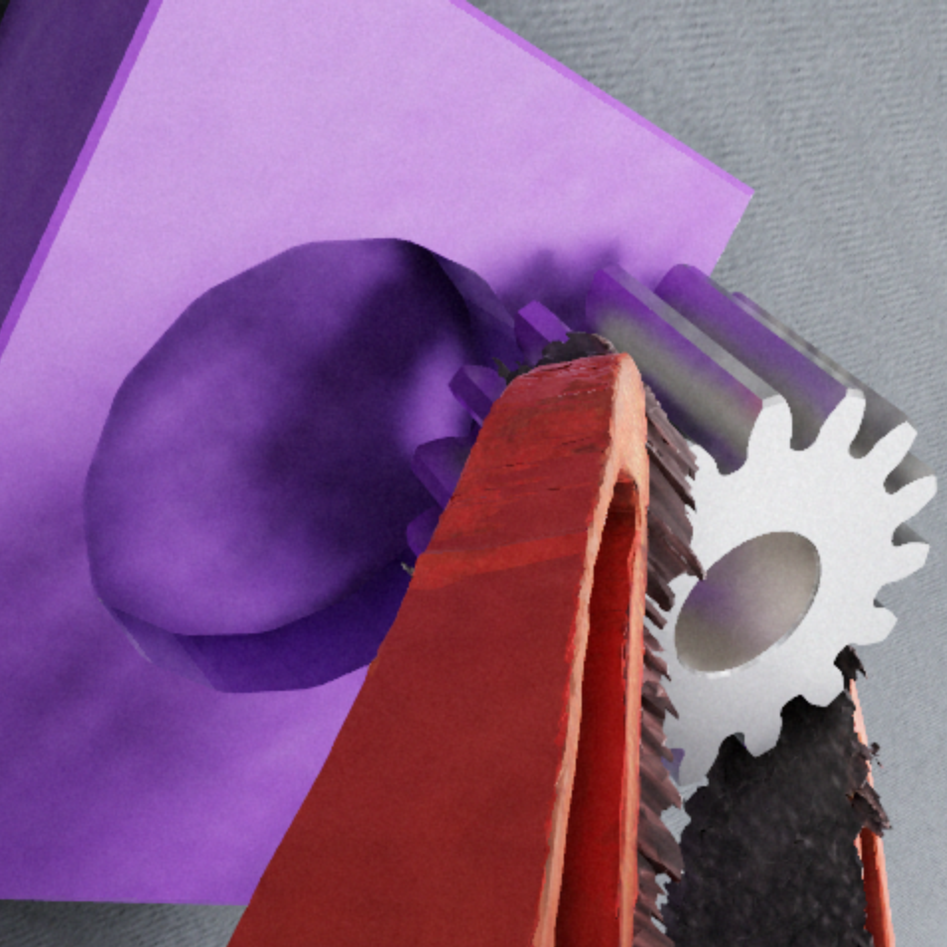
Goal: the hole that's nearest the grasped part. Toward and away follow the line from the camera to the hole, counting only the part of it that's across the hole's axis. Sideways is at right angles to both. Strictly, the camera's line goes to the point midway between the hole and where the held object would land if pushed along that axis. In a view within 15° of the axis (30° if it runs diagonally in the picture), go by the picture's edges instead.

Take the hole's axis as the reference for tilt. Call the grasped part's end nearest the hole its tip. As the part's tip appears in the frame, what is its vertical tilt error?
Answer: Tip tilted up

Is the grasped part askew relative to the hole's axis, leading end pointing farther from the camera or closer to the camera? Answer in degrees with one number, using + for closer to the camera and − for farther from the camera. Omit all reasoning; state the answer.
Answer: -1

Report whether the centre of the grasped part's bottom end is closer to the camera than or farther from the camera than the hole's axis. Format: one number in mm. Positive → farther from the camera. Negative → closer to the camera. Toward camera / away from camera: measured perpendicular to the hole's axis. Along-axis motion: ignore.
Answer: 20.0

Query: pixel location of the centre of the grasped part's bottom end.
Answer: x=599, y=456

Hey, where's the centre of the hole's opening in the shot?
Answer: x=332, y=478

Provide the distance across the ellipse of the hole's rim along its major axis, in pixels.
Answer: 509

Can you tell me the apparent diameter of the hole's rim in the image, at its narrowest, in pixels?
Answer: 395

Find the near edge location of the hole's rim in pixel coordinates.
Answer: x=144, y=349

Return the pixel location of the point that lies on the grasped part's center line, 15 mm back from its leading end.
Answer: x=681, y=539

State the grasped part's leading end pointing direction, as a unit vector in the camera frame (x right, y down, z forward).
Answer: [-0.49, -0.52, 0.70]

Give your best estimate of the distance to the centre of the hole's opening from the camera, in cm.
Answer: 13.1 cm

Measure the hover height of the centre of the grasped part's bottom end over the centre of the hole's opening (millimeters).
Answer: 5.9

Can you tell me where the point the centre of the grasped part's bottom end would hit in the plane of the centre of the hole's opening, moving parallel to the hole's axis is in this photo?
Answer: x=564, y=432

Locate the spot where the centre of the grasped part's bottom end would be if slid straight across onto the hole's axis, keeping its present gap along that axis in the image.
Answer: x=363, y=506

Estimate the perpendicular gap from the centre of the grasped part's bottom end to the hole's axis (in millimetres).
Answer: 26.4
